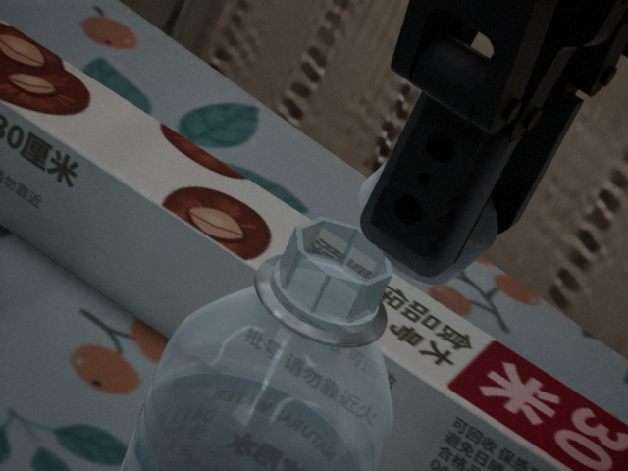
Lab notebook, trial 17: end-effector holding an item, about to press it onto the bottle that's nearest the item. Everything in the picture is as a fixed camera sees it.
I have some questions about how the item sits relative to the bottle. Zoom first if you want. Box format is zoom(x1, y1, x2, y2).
zoom(240, 30, 590, 380)
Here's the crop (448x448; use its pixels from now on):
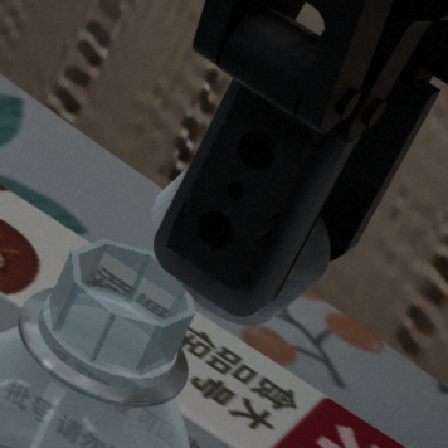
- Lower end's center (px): (216, 255)
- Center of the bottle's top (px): (133, 281)
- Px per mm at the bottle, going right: 5.7
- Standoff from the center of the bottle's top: 10 mm
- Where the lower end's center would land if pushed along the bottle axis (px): (196, 297)
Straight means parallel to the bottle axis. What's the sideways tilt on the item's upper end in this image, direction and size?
Right, 20°
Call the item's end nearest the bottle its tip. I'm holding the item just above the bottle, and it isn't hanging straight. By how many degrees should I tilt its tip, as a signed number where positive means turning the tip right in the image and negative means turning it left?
20°
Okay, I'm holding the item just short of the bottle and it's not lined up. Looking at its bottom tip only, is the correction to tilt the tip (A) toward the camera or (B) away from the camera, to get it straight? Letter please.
A
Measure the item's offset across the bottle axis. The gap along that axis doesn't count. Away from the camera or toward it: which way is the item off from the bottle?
away
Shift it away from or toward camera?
Toward
